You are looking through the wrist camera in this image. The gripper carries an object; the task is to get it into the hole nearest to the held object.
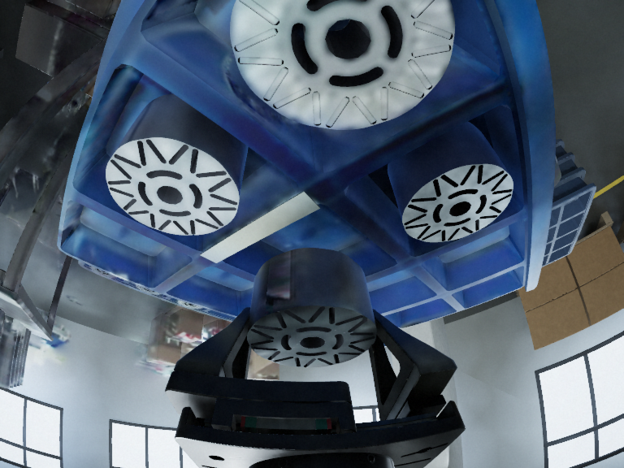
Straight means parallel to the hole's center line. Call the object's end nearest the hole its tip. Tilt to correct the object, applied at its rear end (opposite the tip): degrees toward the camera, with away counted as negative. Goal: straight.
-17.0°
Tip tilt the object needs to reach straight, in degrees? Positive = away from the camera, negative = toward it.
-17.0°
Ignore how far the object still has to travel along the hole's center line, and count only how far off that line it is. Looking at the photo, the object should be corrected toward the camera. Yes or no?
No
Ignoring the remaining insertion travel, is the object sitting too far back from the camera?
No.
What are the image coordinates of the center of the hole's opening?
(314, 263)
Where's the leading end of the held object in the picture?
(310, 289)
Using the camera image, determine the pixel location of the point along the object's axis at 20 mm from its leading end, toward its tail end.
(311, 313)
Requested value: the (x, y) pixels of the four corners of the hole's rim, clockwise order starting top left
(220, 260), (323, 201), (400, 263), (309, 296)
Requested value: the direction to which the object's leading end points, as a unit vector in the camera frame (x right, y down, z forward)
[-0.04, -0.63, 0.77]
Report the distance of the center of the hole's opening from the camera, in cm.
21.5 cm
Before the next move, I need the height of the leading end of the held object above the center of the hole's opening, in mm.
29.5 mm
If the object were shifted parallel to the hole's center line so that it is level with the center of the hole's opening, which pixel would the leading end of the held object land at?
(308, 250)
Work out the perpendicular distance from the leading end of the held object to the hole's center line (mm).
20.0 mm
